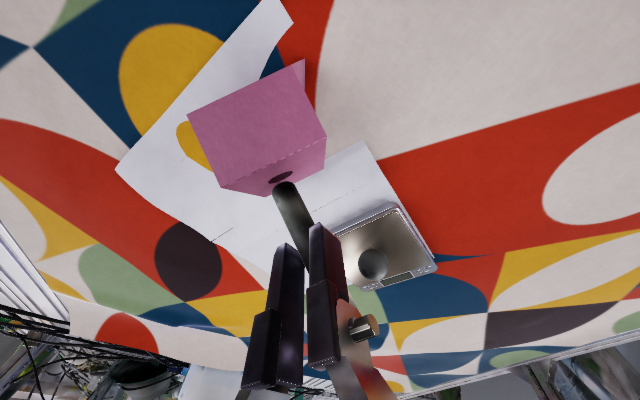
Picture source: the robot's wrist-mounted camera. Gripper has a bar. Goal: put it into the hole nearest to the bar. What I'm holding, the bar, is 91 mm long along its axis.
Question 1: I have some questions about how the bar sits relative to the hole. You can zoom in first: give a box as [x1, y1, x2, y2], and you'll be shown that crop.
[240, 150, 340, 250]
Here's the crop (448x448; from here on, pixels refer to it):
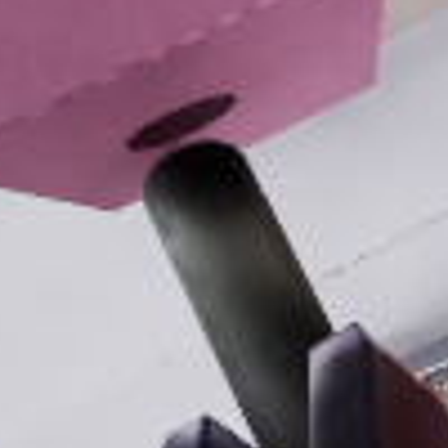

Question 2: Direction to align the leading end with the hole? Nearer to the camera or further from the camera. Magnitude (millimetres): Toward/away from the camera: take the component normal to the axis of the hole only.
Can't tell exactly from this view: probably between 8.0 mm nearer and 4.0 mm further. I'd look again from closer, or from another side.

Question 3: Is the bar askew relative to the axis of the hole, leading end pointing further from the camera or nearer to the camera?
further

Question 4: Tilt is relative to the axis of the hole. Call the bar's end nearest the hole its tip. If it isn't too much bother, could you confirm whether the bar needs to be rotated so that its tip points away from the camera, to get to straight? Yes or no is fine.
No
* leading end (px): (182, 153)
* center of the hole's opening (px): (182, 123)
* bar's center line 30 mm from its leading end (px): (276, 346)
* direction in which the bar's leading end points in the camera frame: [-0.46, -0.86, 0.24]
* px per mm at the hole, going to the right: 7.4
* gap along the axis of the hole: 3.2 mm
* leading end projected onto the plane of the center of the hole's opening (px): (172, 132)
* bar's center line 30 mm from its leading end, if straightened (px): (276, 349)
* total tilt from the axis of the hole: 12°
